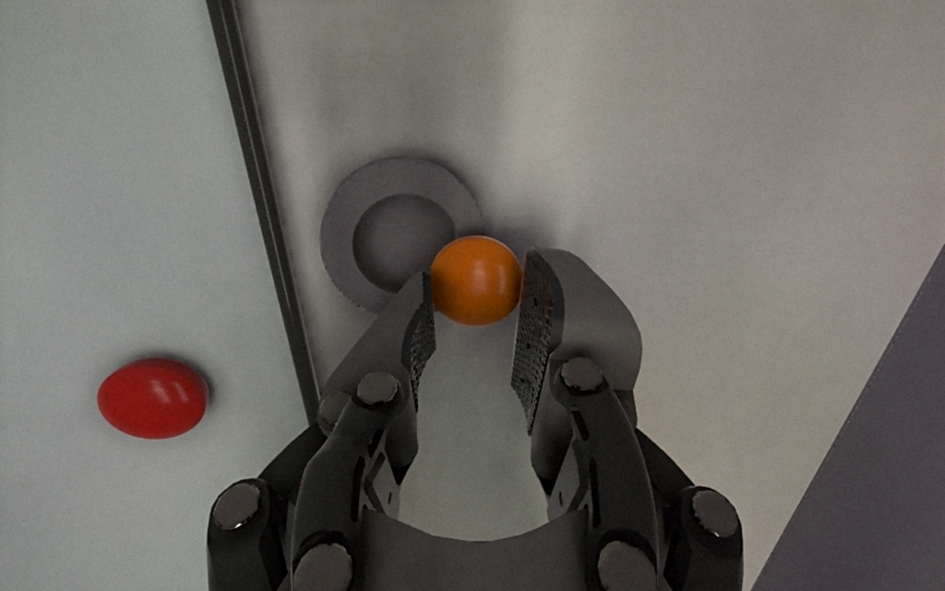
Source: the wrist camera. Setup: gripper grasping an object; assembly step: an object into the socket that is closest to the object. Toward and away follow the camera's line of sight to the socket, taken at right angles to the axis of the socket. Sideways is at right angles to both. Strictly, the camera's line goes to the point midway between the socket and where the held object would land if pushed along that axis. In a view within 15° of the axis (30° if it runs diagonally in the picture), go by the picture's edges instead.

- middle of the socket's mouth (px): [407, 246]
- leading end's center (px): [475, 277]
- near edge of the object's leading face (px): [460, 236]
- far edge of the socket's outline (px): [427, 290]
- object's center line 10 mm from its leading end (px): [475, 289]
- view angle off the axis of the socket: 19°
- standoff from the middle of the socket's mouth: 6.2 mm
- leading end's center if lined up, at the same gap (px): [408, 253]
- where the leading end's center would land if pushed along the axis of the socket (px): [471, 270]
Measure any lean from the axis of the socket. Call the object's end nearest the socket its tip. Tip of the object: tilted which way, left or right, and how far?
12° to the right
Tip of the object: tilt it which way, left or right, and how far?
12° to the left
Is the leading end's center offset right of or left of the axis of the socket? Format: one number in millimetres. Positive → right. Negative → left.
16.5
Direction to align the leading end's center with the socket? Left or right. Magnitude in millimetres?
left, 16.5 mm
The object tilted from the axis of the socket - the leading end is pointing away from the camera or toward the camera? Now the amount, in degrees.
away, 6°
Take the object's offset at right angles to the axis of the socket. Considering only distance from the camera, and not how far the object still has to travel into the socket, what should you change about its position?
Move it closer to the camera
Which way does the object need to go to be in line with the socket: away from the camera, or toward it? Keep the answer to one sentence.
It needs to go toward the camera.
